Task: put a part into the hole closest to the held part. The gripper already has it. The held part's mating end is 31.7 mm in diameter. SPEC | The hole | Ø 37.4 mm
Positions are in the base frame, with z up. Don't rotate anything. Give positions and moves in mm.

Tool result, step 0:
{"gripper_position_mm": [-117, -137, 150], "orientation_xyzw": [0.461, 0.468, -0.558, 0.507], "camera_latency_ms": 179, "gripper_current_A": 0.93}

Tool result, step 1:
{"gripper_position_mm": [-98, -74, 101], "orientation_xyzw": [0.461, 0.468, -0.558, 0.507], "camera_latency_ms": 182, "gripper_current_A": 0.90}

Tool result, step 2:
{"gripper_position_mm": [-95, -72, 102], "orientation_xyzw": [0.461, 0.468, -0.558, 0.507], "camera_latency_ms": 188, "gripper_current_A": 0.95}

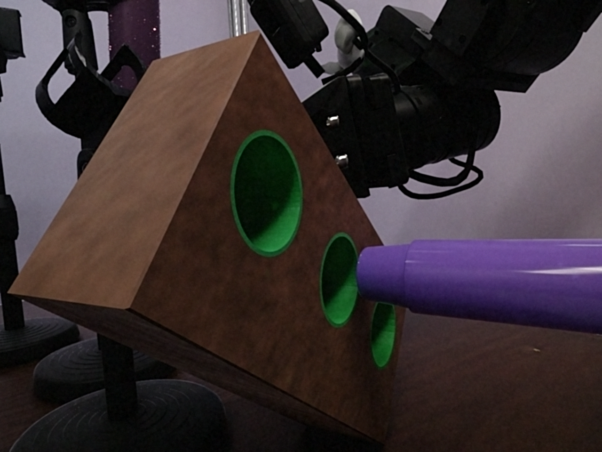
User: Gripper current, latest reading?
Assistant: 0.95 A
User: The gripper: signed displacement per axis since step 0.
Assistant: [22, 65, -48]
